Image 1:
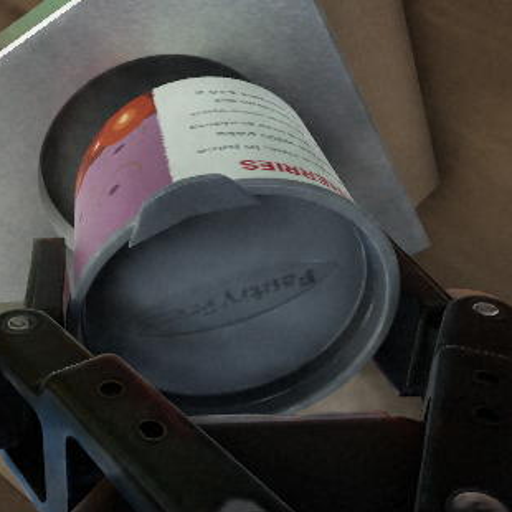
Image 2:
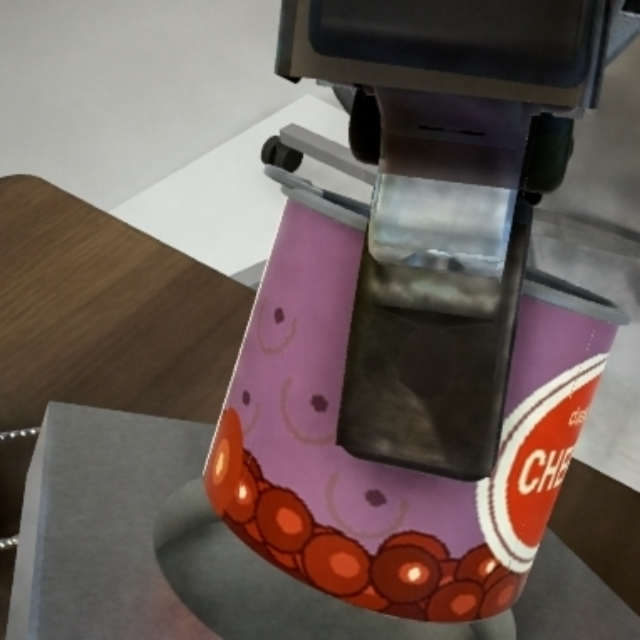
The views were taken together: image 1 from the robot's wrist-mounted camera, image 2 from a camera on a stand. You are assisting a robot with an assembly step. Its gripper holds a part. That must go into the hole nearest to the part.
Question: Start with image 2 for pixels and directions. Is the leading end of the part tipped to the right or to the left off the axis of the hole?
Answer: left
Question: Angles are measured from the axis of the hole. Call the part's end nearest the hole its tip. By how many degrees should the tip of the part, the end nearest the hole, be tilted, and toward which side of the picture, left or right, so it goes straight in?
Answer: 2° to the right
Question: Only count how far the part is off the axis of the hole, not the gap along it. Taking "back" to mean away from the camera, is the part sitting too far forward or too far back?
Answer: too far back
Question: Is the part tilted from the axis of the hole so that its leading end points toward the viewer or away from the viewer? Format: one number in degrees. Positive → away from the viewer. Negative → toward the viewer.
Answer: -1
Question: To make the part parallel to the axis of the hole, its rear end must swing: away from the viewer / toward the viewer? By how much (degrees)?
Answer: toward, 1°
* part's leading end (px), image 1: [194, 189]
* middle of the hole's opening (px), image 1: [162, 178]
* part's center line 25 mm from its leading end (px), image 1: [210, 247]
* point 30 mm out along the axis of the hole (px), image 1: [174, 242]
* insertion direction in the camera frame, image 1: [-0.04, -0.61, 0.79]
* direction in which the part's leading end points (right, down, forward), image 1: [-0.06, -0.65, 0.76]
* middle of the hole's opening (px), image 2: [338, 560]
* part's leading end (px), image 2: [360, 518]
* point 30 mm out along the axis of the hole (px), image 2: [391, 402]
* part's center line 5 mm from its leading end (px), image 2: [369, 493]
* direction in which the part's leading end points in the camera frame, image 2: [-0.35, 0.93, 0.06]
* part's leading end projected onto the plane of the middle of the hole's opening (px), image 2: [352, 542]
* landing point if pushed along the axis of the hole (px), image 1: [192, 180]
